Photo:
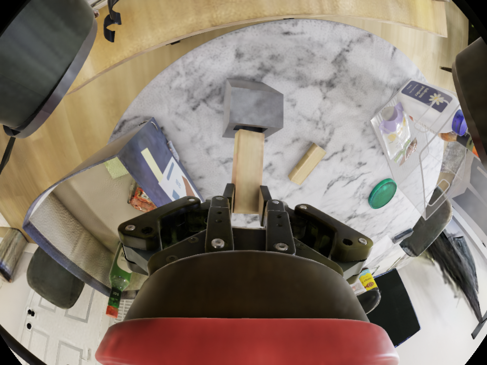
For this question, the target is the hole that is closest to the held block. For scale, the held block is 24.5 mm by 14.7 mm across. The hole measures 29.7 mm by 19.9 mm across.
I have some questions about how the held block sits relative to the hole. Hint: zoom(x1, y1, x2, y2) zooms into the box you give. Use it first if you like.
zoom(180, 100, 320, 240)
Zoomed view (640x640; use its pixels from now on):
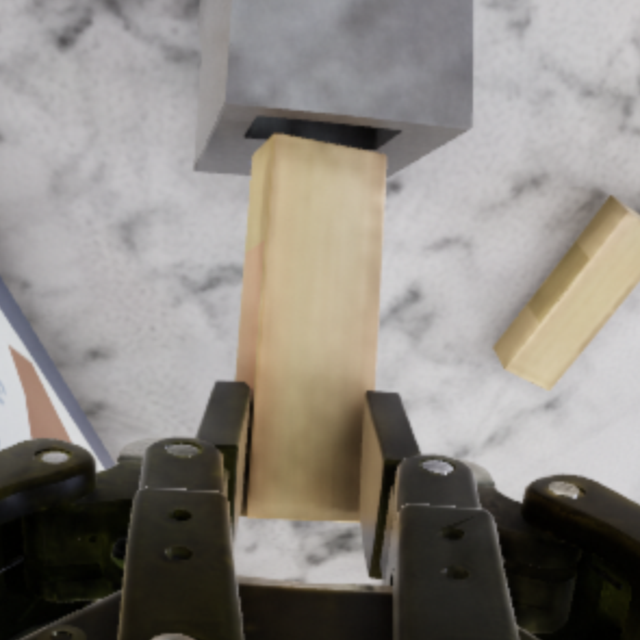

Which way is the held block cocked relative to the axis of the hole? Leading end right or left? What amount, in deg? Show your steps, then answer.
Leading end at (319, 153)
50 mm back along its center line: (303, 395)
If it were straight, that would be at (307, 396)
The difference has a component of 4.1 px left
At about 5.01 px/mm, that's 4.1 / 5.01 = 0.8 mm
Its back end leans asin(0.8 / 50) = 1° that way, so its leading end points right
Answer: Right, 1°

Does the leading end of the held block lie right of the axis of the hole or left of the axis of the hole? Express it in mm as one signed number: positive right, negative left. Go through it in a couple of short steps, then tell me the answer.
Leading end at (319, 153), hole at (320, 133)
Gap along the axis ≈ 4.4 mm
Pushed straight in, it lands at (320, 133)
Its miss has a component of 0.4 px left
Scale that way ≈ 4.84 px/mm
Offset = 0.4 / 4.84 = 0.1 mm
Answer: -0.1

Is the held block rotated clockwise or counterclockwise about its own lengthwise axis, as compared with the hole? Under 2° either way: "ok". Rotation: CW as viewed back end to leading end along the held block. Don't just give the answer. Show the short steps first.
Across its leading end, its midline runs from (262, 143) to (373, 163)
Matched to the hole, that would run from (260, 145) to (376, 161)
So it's rolled about 8° clockwise
Answer: Clockwise

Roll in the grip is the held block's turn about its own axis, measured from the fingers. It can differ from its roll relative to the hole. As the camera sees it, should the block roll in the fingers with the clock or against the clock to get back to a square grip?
against the clock

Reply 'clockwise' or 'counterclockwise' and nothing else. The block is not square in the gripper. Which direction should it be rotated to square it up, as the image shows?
counterclockwise

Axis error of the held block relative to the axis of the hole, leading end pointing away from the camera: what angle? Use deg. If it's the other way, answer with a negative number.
7

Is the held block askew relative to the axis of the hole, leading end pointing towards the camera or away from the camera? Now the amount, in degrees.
Away, 7°

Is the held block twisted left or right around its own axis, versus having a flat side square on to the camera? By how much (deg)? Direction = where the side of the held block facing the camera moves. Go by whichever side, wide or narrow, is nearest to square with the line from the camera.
Right, 20°
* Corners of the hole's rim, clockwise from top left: (256, 115), (403, 130), (375, 150), (242, 137)
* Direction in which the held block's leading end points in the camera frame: [0.07, -0.99, 0.10]
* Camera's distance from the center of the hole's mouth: 18.9 cm
